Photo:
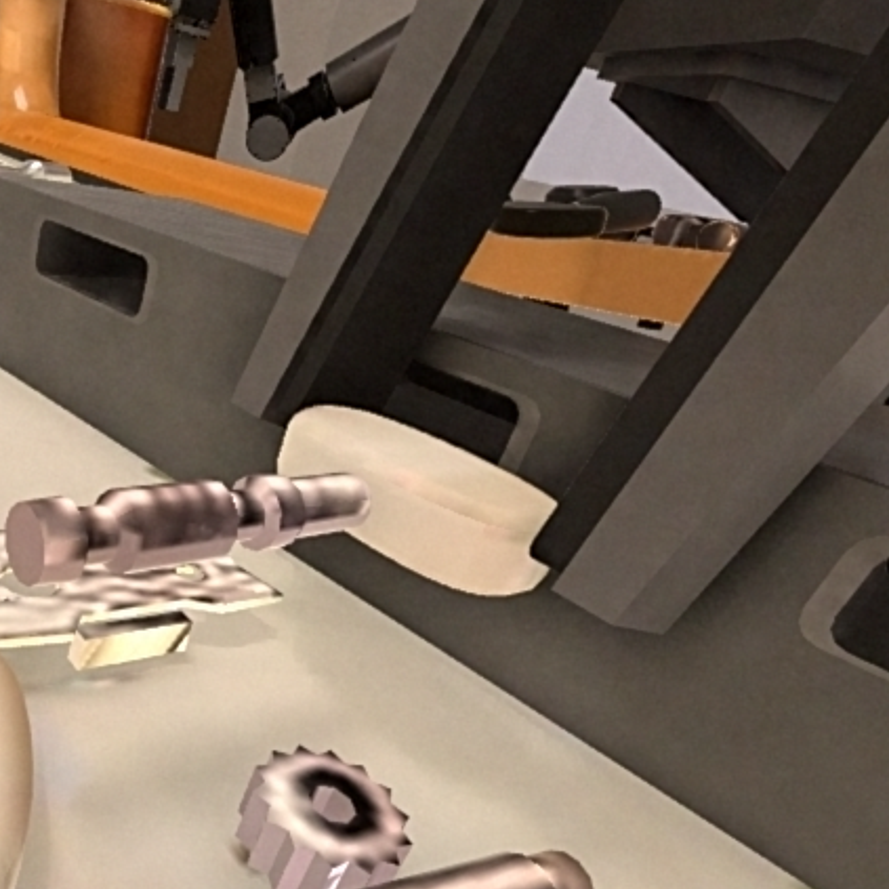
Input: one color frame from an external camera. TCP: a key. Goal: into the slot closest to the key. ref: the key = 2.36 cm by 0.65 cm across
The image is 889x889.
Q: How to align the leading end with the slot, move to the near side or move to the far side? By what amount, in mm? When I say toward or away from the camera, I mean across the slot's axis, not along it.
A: far side, 9.2 mm

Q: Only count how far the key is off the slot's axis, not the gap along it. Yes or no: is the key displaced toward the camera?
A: Yes

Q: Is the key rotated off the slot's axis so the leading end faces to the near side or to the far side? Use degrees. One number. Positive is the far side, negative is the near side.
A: -5

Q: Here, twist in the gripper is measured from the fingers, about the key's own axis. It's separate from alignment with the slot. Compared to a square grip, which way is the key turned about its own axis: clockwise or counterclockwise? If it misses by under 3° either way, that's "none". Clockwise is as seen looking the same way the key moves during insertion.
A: none

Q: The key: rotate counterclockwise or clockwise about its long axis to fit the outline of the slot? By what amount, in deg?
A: clockwise, 1°

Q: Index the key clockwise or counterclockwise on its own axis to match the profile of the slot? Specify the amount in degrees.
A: clockwise, 1°

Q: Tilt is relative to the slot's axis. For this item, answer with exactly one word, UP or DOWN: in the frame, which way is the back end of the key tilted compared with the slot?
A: UP

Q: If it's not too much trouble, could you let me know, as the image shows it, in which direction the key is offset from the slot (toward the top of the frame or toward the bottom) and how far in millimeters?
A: Toward the bottom of the frame, 9.1 mm

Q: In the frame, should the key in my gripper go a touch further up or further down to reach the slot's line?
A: up
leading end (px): (456, 483)
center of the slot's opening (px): (389, 394)
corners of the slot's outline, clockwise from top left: (305, 318), (527, 403), (488, 484), (283, 388)
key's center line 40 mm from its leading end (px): (52, 539)
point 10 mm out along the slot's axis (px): (330, 401)
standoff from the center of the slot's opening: 7.1 mm
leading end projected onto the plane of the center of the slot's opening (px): (495, 473)
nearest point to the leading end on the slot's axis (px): (348, 399)
